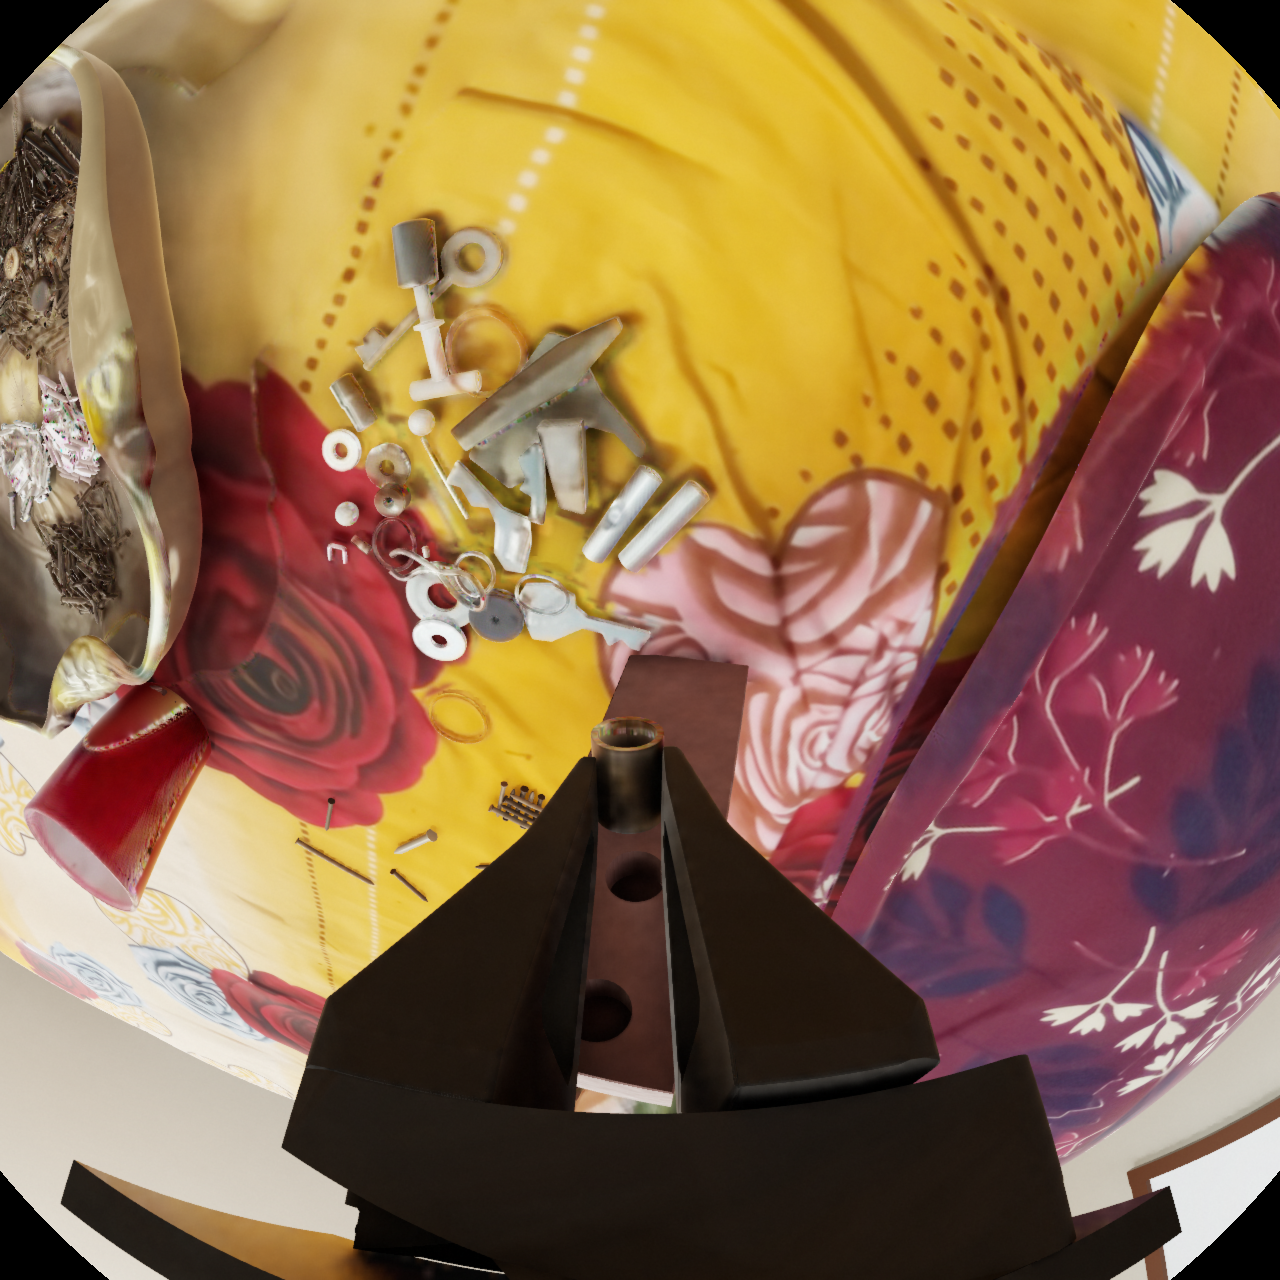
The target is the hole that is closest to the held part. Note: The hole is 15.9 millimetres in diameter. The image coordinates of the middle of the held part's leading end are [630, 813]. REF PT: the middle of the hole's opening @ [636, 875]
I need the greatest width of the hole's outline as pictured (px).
61
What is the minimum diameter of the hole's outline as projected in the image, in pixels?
51
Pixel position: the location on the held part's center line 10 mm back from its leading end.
[628, 774]
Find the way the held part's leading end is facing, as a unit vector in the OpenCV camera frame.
[0.02, 0.95, 0.33]
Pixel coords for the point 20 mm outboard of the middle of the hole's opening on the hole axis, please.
[633, 831]
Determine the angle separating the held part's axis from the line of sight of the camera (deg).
54
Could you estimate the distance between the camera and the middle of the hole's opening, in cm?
15.2 cm
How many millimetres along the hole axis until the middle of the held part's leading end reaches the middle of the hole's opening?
30.2 mm
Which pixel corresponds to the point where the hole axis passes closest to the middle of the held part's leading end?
[632, 803]
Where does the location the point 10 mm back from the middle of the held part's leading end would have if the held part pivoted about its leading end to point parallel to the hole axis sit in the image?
[628, 783]
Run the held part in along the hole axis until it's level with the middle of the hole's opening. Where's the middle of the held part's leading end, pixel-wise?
[634, 884]
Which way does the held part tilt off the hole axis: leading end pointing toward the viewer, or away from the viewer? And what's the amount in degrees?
15 deg toward
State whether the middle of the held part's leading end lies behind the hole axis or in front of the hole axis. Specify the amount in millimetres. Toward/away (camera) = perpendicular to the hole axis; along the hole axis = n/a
2.6 mm in front
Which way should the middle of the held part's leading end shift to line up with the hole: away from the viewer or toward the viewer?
Away
